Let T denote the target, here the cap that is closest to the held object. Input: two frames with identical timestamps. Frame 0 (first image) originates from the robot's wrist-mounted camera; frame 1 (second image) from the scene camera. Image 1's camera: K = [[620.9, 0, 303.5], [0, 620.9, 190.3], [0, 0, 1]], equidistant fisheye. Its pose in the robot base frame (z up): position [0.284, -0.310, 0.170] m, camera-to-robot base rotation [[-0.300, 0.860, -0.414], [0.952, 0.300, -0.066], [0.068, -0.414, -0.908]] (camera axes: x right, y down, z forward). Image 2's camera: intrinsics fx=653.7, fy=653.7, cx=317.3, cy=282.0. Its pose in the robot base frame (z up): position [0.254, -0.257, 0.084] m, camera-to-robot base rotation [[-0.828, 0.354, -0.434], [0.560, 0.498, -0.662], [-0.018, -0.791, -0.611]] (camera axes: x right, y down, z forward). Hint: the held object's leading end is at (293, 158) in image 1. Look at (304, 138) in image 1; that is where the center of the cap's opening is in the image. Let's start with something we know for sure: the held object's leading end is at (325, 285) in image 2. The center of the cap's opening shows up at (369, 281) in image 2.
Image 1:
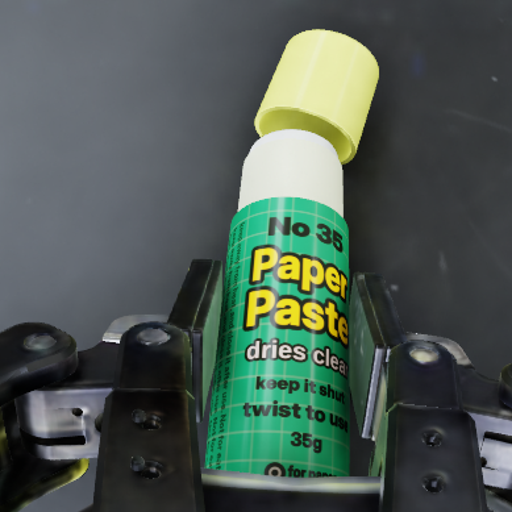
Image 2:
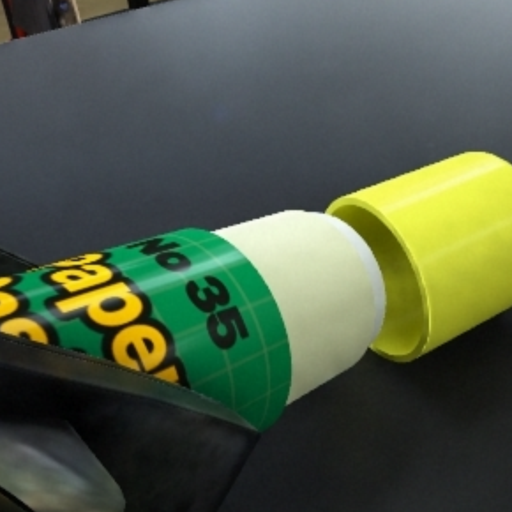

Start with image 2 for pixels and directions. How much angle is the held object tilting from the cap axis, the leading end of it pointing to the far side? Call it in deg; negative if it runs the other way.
20

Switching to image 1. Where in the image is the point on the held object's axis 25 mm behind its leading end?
(289, 233)

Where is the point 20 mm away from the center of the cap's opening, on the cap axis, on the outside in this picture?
(282, 199)

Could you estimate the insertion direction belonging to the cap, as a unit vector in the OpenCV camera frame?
[0.30, -0.86, 0.41]

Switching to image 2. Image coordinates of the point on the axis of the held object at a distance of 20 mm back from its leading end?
(236, 323)

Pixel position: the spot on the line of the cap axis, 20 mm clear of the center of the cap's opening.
(269, 326)

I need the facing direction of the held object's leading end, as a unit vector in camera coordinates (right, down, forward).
[0.64, -0.27, 0.72]

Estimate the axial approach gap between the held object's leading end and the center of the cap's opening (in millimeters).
8.6

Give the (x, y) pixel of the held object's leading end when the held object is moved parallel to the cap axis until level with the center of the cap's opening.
(367, 267)

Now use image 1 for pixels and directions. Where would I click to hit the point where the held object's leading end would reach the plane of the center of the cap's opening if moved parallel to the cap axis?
(302, 133)

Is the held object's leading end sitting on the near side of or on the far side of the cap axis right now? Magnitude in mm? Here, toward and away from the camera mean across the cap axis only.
2.6 mm to the near side

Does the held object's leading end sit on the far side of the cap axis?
no
